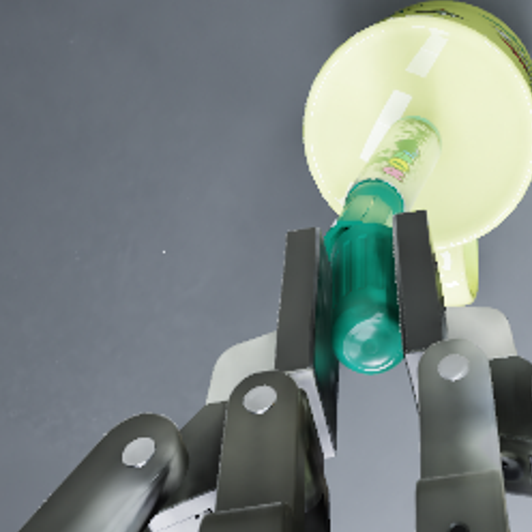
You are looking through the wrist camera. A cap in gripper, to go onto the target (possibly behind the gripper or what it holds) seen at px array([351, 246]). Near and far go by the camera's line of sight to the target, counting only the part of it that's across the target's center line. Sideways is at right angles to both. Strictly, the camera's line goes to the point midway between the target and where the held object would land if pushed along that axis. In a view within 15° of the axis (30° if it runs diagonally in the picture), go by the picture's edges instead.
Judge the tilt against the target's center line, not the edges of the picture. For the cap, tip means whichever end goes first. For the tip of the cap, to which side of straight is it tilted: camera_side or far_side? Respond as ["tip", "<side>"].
["tip", "camera_side"]
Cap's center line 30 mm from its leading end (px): (371, 336)
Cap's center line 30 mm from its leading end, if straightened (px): (343, 311)
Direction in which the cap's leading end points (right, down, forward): [-0.02, -0.27, 0.96]
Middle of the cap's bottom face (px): (371, 257)
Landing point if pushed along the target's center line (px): (376, 248)
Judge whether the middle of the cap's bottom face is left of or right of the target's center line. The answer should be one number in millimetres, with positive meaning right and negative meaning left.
+5.0
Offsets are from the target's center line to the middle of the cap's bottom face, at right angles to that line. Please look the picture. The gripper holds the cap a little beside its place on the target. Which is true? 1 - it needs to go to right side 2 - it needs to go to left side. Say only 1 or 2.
2
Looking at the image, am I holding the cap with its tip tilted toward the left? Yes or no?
Yes
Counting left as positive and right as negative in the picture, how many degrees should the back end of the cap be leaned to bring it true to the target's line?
12.9°
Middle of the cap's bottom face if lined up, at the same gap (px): (345, 256)
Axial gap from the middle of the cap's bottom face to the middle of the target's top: 6.6 mm
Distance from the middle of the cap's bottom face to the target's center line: 5.6 mm
